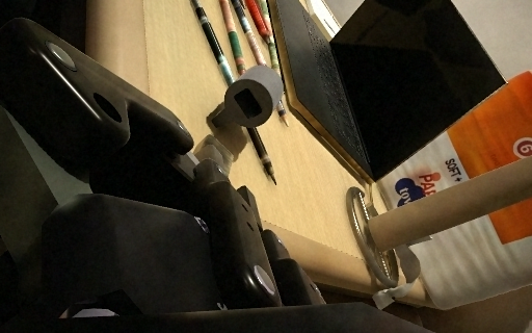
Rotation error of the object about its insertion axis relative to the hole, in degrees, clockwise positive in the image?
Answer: -11
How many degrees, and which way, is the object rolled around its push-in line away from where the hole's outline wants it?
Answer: 11° counterclockwise.
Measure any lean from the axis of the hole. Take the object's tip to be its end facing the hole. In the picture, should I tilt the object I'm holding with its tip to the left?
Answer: No
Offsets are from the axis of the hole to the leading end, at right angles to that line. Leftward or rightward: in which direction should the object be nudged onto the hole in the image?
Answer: Leftward
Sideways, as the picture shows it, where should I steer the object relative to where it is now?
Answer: Further left
